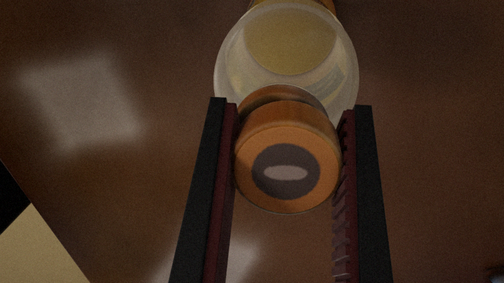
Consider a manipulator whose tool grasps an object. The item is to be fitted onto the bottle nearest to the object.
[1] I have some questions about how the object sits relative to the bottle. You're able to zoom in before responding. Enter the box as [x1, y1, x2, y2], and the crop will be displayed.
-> [210, 10, 400, 200]
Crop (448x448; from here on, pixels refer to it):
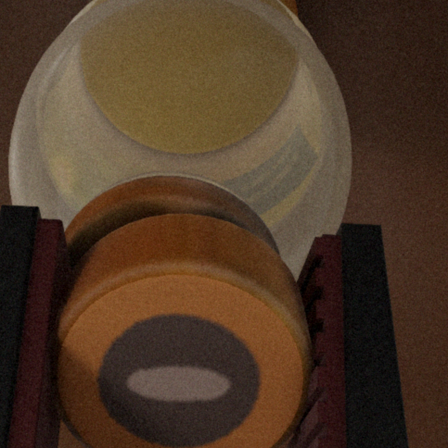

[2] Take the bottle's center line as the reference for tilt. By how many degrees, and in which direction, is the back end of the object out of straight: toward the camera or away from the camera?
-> 2°, toward the camera

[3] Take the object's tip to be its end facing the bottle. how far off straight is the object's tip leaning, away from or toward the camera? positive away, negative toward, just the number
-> +2°

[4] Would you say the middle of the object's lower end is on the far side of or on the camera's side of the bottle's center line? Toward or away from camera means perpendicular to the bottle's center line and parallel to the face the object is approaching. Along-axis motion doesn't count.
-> Camera's side

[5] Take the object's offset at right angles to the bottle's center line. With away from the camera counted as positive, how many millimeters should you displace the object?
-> 3.2 mm
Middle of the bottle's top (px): (164, 302)
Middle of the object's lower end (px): (179, 326)
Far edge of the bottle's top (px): (158, 393)
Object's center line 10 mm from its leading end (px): (178, 367)
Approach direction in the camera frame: [0.11, -0.52, 0.84]
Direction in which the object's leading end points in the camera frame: [0.10, -0.49, 0.87]
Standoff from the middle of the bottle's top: 11.1 mm
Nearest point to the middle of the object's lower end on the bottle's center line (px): (160, 344)
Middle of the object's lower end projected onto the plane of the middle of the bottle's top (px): (182, 284)
